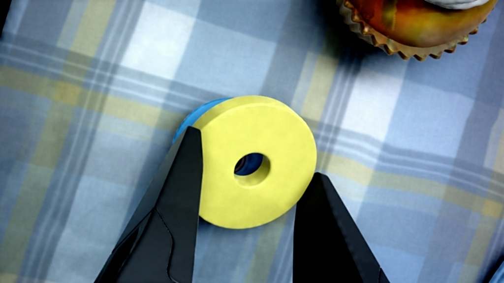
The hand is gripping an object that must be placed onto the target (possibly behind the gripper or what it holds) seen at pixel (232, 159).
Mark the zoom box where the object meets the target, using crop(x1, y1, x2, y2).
crop(90, 0, 340, 250)
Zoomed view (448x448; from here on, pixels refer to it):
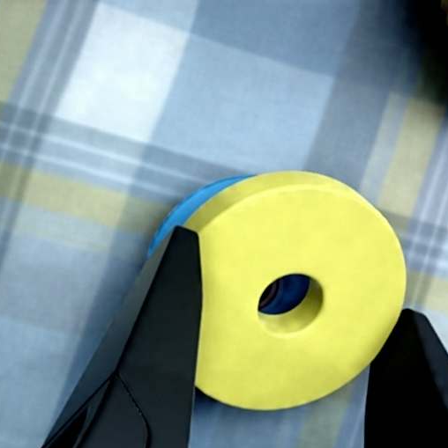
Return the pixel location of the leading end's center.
(277, 285)
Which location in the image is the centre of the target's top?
(255, 285)
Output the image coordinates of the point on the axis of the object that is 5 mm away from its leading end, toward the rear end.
(286, 297)
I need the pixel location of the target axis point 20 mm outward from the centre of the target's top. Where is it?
(269, 293)
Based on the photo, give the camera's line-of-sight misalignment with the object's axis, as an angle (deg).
32.6°
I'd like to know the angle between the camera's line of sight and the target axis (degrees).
8.4°
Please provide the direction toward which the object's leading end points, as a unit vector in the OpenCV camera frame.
[-0.31, -0.41, 0.86]
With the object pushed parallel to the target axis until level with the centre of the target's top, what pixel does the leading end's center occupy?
(266, 279)
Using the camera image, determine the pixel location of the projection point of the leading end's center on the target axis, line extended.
(265, 291)
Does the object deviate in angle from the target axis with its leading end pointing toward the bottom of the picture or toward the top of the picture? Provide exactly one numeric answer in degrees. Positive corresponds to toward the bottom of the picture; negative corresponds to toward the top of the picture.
-22.7
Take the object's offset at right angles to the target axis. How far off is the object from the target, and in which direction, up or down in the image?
1.1 mm up
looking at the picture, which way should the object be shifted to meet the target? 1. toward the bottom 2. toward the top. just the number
1
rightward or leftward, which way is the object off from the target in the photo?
rightward
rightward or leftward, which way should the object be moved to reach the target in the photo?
leftward
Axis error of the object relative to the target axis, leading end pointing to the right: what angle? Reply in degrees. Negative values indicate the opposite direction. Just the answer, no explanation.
-9.2
